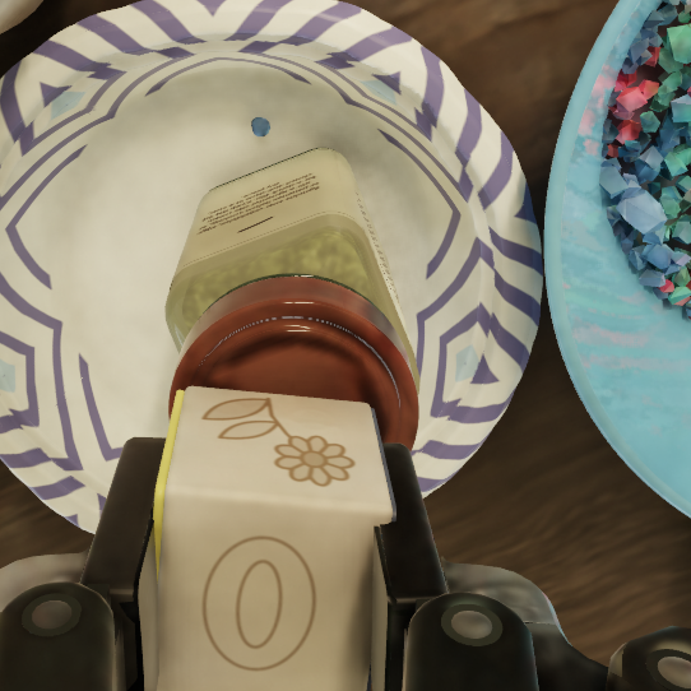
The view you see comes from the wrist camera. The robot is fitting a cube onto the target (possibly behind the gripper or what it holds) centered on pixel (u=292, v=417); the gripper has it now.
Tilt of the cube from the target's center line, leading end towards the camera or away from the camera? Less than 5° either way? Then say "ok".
ok
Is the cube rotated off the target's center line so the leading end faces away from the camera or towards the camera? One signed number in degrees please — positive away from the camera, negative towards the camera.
+2
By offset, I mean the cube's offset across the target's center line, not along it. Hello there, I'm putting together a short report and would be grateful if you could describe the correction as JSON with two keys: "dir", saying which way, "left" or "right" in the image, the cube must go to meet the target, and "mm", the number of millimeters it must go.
{"dir": "right", "mm": 4.3}
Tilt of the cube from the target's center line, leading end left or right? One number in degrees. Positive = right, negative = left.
-1
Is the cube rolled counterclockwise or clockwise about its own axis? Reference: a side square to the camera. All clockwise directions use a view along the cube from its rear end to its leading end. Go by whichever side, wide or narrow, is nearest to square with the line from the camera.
clockwise
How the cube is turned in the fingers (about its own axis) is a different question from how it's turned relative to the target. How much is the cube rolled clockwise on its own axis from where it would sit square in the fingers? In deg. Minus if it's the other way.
+5
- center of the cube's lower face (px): (265, 481)
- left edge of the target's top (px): (166, 415)
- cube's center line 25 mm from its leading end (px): (264, 580)
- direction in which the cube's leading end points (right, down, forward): [0.02, -0.26, 0.97]
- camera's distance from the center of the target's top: 17.5 cm
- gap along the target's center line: 20.6 mm
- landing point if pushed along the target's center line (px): (268, 416)
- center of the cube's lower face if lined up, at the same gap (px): (293, 482)
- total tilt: 2°
